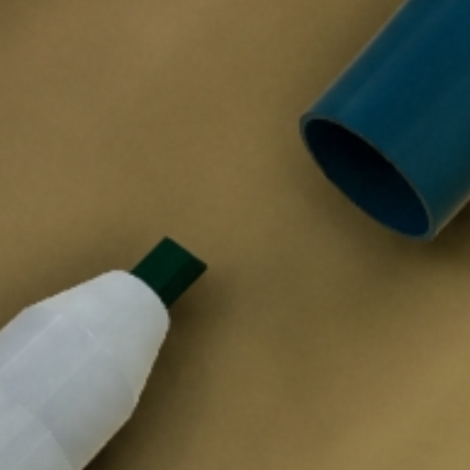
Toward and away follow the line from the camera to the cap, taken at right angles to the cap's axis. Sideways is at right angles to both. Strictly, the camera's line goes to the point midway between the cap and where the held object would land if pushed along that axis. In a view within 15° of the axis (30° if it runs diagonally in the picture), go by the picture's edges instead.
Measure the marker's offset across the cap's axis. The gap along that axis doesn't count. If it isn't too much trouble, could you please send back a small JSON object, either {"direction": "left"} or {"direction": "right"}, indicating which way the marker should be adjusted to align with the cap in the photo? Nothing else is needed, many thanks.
{"direction": "right"}
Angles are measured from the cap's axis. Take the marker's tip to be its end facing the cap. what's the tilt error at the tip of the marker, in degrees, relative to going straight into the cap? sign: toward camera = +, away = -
-9°
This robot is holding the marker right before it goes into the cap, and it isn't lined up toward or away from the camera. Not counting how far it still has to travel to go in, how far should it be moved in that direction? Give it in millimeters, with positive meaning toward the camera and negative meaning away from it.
+8 mm
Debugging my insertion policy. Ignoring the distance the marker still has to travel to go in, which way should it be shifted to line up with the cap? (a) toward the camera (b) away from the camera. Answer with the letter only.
a
